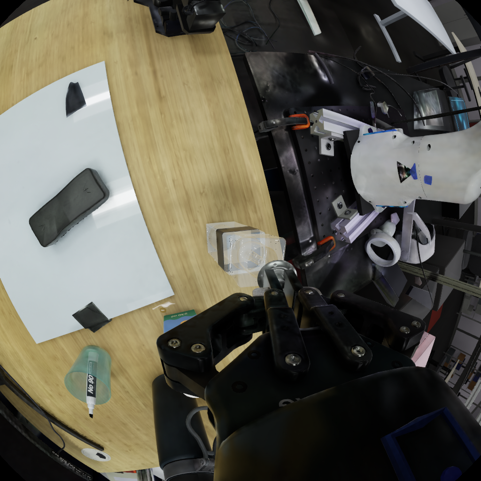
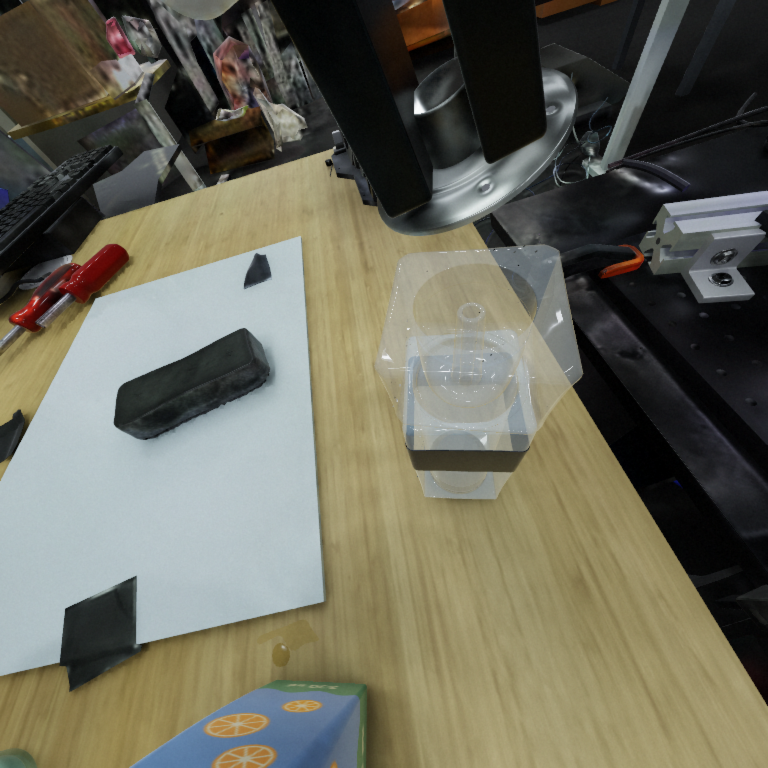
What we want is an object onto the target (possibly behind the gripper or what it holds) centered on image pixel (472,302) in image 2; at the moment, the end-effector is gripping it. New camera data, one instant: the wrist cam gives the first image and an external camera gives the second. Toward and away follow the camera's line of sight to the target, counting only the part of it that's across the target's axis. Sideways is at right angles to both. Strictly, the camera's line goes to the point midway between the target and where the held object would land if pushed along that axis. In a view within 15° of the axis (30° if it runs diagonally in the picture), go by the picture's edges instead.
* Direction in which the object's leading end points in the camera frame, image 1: [0.00, -0.32, 0.95]

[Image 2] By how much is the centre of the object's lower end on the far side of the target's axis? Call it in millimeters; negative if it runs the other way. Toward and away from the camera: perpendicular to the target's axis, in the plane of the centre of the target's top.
-2.7
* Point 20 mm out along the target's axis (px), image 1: (273, 269)
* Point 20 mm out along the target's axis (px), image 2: (478, 229)
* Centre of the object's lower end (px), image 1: (277, 278)

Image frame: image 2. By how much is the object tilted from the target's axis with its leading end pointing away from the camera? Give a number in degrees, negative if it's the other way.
10

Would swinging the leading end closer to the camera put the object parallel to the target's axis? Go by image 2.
Yes
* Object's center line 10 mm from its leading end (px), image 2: (439, 85)
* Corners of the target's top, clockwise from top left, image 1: (241, 238), (286, 238), (282, 284), (237, 288)

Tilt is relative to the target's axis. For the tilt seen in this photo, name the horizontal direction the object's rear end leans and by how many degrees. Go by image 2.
Left, 18°

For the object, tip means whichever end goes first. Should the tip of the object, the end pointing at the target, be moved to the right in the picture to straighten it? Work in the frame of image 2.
No
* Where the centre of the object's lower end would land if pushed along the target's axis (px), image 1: (259, 266)
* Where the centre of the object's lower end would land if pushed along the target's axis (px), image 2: (457, 309)
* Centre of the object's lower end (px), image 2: (461, 156)

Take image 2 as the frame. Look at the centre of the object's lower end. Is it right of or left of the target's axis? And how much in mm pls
Left, 3.6 mm

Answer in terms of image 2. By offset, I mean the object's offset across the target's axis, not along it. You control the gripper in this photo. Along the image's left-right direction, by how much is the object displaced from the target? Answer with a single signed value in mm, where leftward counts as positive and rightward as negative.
+3.6 mm
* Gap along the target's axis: 34.5 mm
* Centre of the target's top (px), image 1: (263, 263)
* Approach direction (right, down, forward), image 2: [0.19, 0.51, 0.84]

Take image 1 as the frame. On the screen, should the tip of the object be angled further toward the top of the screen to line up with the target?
No

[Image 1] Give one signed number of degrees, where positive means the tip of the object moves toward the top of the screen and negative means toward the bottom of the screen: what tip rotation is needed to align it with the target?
-18

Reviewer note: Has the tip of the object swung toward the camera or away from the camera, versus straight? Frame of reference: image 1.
The tip has swung 11° away from the camera.

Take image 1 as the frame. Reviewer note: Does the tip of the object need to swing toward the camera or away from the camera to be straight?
The tip needs to swing 11° toward the camera.
